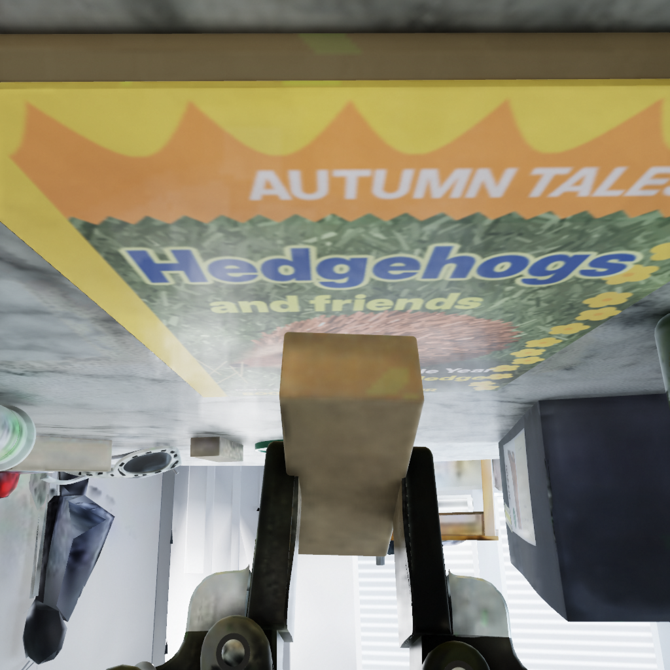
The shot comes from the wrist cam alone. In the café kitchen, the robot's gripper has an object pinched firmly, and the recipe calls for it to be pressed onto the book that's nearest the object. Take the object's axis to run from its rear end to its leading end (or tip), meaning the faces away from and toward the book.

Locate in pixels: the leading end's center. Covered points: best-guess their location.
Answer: [344, 434]
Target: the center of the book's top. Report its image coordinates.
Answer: [365, 330]
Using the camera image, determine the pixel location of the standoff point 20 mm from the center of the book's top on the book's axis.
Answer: [368, 402]
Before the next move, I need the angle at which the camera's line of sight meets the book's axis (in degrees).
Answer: 73 deg
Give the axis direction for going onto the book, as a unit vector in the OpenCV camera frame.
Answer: [-0.03, -0.96, 0.28]
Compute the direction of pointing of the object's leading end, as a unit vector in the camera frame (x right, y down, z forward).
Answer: [0.01, -0.75, 0.66]
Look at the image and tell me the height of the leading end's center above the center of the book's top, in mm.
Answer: 30.0 mm
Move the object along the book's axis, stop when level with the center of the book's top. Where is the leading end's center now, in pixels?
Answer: [340, 315]
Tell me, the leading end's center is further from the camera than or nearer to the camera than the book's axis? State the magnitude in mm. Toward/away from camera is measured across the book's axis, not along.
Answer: Nearer, 14.1 mm
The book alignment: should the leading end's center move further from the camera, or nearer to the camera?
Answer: Further
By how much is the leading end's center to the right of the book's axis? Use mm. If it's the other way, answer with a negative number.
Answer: -6.3
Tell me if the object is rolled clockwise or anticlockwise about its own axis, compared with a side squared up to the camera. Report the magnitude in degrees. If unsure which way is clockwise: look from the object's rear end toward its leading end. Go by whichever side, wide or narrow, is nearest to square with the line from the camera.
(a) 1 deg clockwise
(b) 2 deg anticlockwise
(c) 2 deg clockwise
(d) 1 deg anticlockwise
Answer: c
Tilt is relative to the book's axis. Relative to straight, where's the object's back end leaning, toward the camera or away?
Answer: It's leaning toward the camera.
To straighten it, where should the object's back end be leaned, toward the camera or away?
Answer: It should be leaned away from the camera.
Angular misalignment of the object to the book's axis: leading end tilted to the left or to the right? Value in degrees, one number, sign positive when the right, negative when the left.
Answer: 1
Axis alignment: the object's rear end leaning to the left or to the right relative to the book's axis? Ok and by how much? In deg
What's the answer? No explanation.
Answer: Left, 1 deg
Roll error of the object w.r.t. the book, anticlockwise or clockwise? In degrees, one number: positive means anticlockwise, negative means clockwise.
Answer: 0
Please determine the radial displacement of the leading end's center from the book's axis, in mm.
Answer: 15.5 mm
